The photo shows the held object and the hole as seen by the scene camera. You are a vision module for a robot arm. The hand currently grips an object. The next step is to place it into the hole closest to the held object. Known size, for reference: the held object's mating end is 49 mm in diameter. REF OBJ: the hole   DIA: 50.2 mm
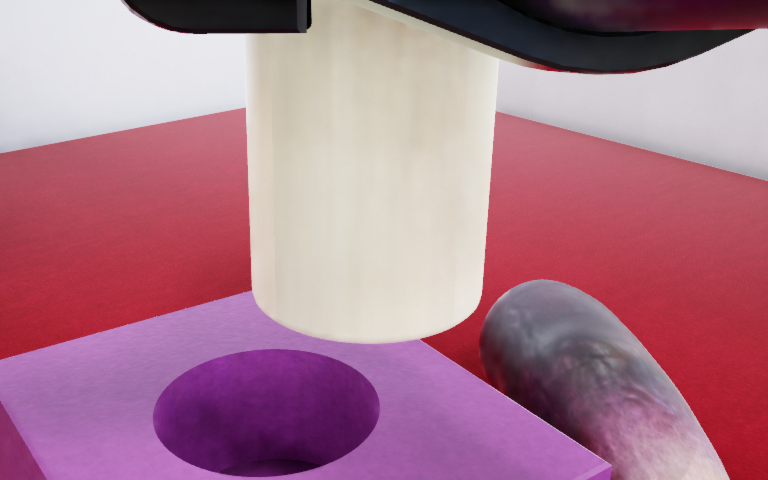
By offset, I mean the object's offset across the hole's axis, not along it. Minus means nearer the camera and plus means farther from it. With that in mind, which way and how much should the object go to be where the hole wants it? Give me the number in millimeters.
-1.4 mm
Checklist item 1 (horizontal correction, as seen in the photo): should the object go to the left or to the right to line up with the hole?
Left
